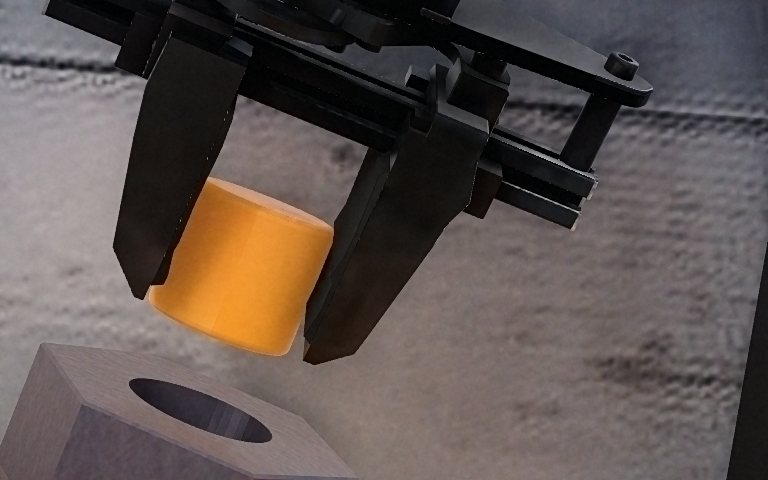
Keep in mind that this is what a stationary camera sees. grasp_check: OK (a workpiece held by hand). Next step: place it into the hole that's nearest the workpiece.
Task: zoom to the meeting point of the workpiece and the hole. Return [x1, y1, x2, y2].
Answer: [0, 60, 420, 480]
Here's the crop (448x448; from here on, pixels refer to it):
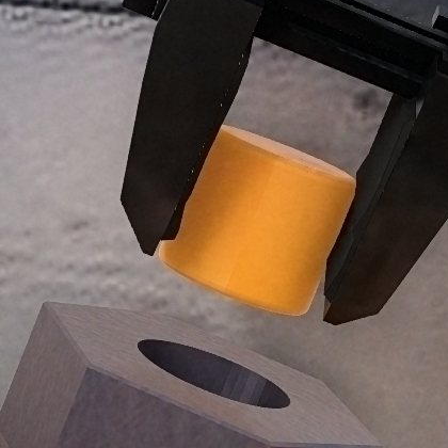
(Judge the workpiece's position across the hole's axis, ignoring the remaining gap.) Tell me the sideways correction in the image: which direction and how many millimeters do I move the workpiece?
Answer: Right, 2.8 mm
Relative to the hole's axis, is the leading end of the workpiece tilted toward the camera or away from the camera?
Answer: Toward
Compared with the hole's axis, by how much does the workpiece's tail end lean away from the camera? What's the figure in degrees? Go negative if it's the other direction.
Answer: 3
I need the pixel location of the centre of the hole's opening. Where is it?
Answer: (214, 373)
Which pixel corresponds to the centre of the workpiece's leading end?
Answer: (231, 286)
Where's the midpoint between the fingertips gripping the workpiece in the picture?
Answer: (246, 253)
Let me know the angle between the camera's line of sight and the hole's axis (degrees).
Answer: 77°
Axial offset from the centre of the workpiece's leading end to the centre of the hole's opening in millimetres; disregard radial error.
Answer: 15.2 mm
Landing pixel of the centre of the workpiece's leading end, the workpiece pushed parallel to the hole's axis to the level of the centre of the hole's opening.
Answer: (198, 367)
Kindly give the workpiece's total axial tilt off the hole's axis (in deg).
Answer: 3°
